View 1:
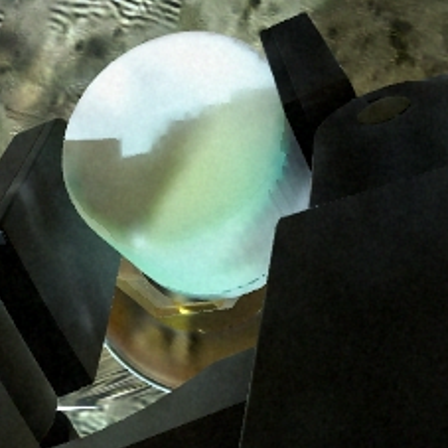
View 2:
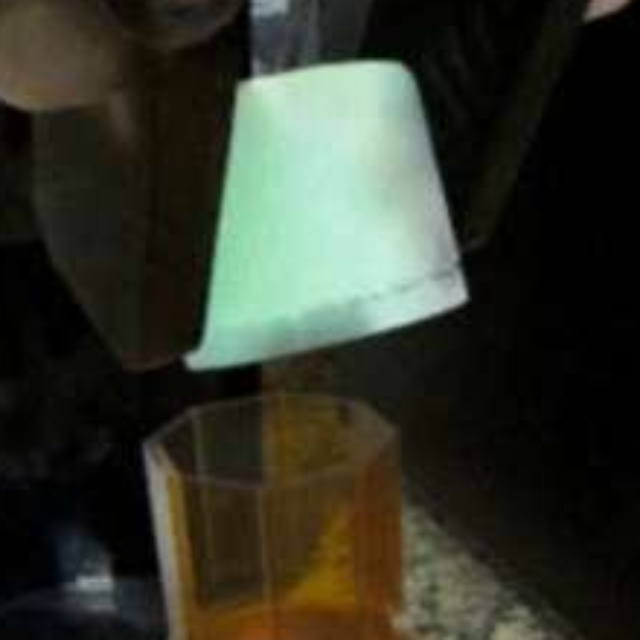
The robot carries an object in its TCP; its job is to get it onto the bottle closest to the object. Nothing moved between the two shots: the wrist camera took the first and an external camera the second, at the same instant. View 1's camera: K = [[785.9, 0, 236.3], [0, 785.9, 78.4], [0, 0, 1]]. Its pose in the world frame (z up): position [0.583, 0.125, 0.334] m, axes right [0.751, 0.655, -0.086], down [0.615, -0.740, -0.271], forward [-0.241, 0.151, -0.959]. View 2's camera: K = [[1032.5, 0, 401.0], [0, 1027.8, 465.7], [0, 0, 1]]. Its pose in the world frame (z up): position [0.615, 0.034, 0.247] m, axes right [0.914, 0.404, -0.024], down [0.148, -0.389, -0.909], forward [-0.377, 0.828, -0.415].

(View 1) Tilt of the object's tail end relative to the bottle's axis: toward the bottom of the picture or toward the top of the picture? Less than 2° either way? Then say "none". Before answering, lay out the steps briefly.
Leading end at [221, 196]
20 mm back along its center line: [185, 142]
If it were straight, that would be at [205, 176]
The difference has a component of 35.6 px toward the top of the picture
At about 7.63 px/mm, that's 35.6 / 7.63 = 4.7 mm
Its tail end leans asin(4.7 / 20) = 14° that way, so its leading end points toward the bottom of the picture
So: Up
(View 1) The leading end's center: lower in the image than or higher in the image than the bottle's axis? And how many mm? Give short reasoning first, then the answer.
Leading end at [221, 196], bottle at [178, 234]
Gap along the axis ≈ 9.2 mm
Pushed straight on, it lands at [227, 203]
Its miss has a component of 29.8 px toward the top of the picture
Scale that way ≈ 6.18 px/mm
Offset = 29.8 / 6.18 = 4.8 mm
So: Higher, 4.8 mm
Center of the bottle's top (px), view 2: [271, 435]
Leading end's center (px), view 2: [329, 331]
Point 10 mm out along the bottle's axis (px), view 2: [263, 345]
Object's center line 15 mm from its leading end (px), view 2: [294, 191]
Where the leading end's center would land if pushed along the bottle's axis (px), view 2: [333, 410]
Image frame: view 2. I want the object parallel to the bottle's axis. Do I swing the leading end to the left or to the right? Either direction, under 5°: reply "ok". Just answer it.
Left
